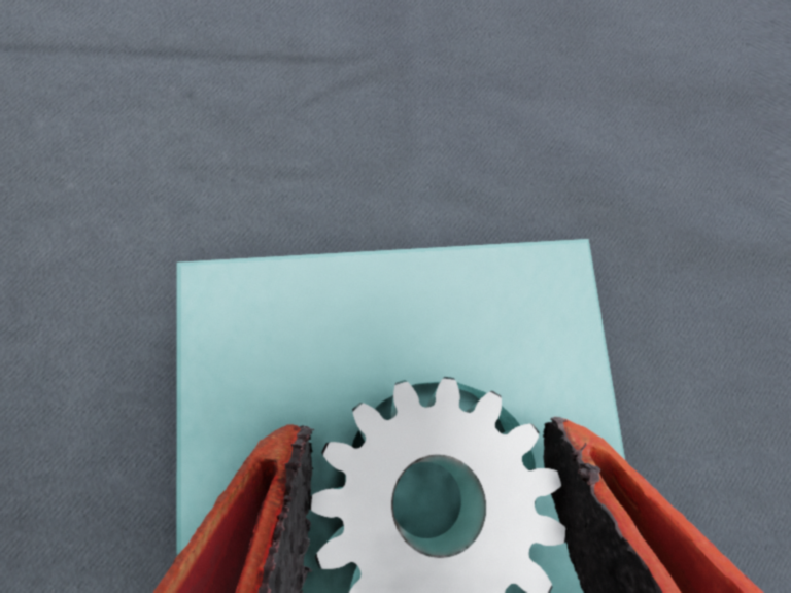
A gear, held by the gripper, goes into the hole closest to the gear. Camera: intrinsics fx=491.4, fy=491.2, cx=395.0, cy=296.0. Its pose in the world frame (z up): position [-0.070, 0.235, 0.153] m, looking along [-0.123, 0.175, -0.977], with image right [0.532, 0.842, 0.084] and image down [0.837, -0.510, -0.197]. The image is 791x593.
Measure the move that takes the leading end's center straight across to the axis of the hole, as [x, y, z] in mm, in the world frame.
[-0.5, 5.5, 0.0]
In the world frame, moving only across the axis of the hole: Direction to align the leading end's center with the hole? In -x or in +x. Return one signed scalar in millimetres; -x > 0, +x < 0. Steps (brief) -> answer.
Move right ≈ 4.4 mm, along [0.53, 0.85, 0.00]
Move down in the image ≈ -3.4 mm, along [0.85, -0.53, 0.00]
x: 4.4 × 0.53 + -3.4 × 0.85 = -0.6 mm
Answer: 0.6
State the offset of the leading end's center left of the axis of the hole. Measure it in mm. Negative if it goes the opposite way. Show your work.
Leading end at [425, 499], hole at [442, 478]
Gap along the axis ≈ 4.1 mm
Pushed straight in, it lands at [423, 495]
Its miss has a component of 19.6 px left
Scale that way ≈ 4.47 px/mm
Offset = 19.6 / 4.47 = 4.4 mm
Answer: 4.4
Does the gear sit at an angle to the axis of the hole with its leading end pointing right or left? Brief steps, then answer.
Leading end at [425, 499]
20 mm back along its center line: [435, 503]
If it were straight, that would be at [442, 523]
The difference has a component of 6.5 px left
At about 5.71 px/mm, that's 6.5 / 5.71 = 1.1 mm
Its tail end leans asin(1.1 / 20) = 3° that way, so its leading end points right
Answer: right
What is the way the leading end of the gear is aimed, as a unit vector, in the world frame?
[0.17, -0.04, -0.99]
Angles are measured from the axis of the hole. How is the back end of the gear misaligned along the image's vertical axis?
Tilted up
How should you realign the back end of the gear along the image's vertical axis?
Tilt it down
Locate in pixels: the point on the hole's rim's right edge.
[537, 477]
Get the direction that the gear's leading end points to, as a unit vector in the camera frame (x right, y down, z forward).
[-0.03, 0.35, 0.94]
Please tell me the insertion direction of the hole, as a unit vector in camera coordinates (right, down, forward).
[-0.08, 0.20, 0.98]
